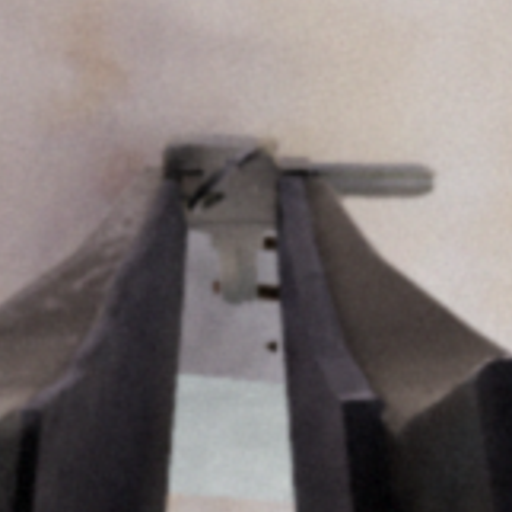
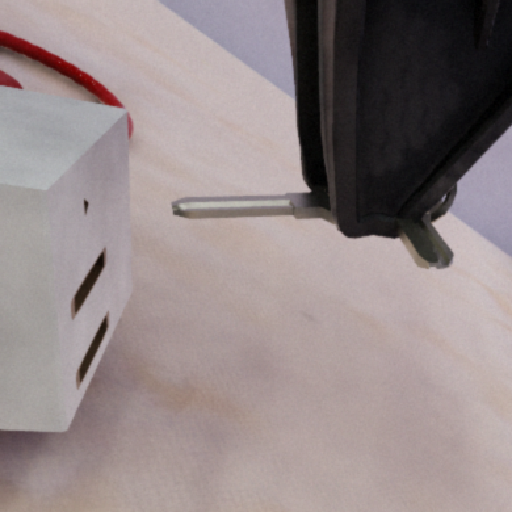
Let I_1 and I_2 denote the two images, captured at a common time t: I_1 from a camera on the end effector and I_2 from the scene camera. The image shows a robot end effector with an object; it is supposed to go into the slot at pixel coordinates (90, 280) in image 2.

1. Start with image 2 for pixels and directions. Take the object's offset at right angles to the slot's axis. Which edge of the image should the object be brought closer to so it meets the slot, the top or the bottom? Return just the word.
bottom
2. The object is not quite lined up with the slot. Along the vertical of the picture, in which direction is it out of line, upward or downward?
Upward
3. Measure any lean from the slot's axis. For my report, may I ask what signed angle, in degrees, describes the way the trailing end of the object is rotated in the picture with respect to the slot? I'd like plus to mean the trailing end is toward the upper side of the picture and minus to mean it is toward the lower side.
+11°
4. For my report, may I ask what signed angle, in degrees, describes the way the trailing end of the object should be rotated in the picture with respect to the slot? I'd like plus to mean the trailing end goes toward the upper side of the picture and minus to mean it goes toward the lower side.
-11°
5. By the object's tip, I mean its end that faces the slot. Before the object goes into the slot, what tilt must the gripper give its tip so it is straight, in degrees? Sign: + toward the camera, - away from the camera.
-8°
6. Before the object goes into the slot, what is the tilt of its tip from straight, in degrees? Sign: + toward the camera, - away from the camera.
+8°
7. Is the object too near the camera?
No
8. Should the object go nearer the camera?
Yes
